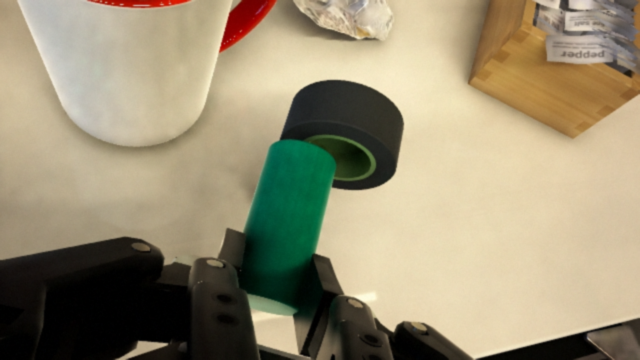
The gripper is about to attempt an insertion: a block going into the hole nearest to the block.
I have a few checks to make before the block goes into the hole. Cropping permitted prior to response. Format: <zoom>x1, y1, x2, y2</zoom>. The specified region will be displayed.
<zoom>140, 30, 450, 340</zoom>
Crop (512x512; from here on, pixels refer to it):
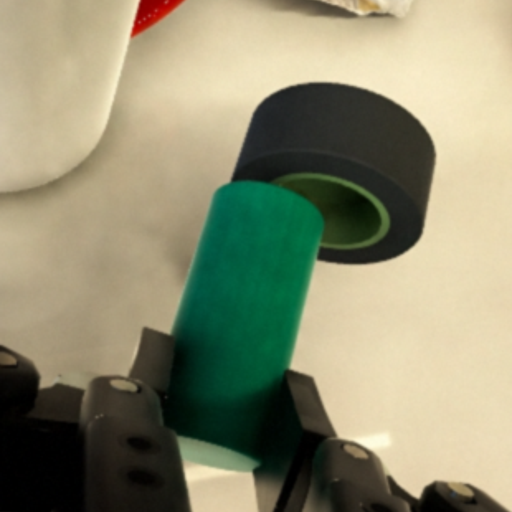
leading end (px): [268, 210]
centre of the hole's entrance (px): [324, 213]
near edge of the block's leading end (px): [274, 182]
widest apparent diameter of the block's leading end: 115 px
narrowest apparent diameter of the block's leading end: 54 px
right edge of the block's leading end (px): [324, 225]
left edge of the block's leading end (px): [212, 195]
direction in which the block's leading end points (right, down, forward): [0.22, -0.87, 0.44]
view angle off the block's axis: 62°
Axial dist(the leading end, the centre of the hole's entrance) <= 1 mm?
no
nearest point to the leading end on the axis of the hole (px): [320, 230]
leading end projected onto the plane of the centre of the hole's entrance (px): [273, 193]
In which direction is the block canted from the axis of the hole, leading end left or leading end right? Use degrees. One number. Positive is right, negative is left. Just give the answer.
-1
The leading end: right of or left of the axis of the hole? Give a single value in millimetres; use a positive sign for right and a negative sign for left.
-14
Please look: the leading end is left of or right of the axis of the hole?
left
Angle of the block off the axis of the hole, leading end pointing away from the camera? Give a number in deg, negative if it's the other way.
-4
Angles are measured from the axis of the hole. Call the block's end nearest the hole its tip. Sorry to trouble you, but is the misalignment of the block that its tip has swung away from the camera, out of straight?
No
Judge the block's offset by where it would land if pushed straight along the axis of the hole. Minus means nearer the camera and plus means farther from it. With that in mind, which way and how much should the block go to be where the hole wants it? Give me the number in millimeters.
+2 mm
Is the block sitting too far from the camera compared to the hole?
No
